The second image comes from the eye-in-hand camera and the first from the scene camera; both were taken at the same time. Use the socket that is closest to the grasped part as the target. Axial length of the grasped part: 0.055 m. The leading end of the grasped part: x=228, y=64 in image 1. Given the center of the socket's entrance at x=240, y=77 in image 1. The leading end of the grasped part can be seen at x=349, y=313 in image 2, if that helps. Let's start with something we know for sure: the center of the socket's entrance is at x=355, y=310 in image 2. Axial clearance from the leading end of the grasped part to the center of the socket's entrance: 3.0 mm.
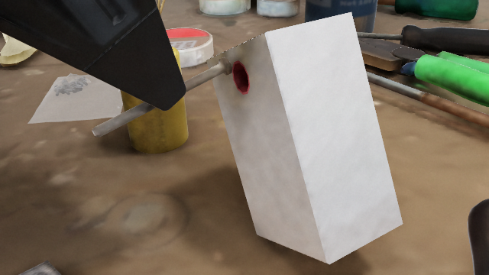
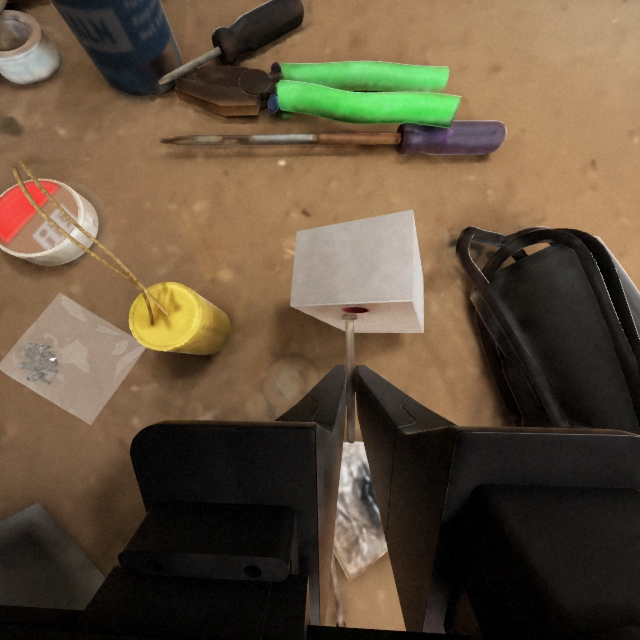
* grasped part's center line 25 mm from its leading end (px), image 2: x=350, y=371
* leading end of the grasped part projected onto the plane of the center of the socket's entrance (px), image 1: x=235, y=62
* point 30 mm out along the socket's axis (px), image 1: x=167, y=98
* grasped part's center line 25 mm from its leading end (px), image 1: x=172, y=93
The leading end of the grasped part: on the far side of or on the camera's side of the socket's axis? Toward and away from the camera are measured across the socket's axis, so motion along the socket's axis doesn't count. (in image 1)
far side
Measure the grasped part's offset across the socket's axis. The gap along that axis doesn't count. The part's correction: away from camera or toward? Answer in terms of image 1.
Toward the camera.
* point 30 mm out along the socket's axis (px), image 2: x=352, y=377
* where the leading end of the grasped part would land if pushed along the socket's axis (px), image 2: x=349, y=307
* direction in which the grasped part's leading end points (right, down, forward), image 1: [0.79, -0.48, 0.39]
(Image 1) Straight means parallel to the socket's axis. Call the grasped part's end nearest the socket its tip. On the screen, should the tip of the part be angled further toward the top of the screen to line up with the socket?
No
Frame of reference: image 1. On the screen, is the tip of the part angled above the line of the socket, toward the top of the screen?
Yes
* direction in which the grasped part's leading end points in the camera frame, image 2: [-0.01, -1.00, 0.00]
